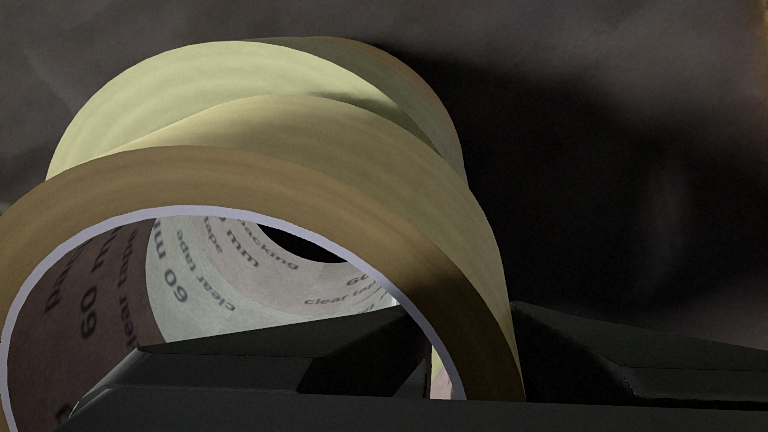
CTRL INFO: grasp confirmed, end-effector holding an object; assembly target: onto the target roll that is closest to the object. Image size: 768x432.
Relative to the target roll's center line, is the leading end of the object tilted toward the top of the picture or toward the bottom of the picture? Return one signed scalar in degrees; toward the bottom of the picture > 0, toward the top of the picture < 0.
-2
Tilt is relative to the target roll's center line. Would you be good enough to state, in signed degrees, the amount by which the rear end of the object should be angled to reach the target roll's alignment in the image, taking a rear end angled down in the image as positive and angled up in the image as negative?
-2°
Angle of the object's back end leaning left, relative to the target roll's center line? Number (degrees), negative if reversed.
0
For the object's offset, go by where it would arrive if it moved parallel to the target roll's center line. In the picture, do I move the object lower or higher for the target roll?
Move it higher in the picture.
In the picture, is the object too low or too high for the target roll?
It's too low in the picture.
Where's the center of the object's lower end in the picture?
(299, 298)
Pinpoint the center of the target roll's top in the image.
(251, 274)
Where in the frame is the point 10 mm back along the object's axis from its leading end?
(287, 320)
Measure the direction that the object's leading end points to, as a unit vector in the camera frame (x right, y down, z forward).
[0.12, -0.35, 0.93]
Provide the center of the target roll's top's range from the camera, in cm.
15.0 cm
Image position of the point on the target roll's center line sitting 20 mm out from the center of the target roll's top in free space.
(221, 310)
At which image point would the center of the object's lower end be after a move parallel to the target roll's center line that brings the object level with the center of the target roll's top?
(306, 285)
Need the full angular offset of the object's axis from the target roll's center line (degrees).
2
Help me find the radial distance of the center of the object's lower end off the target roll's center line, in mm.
14.3
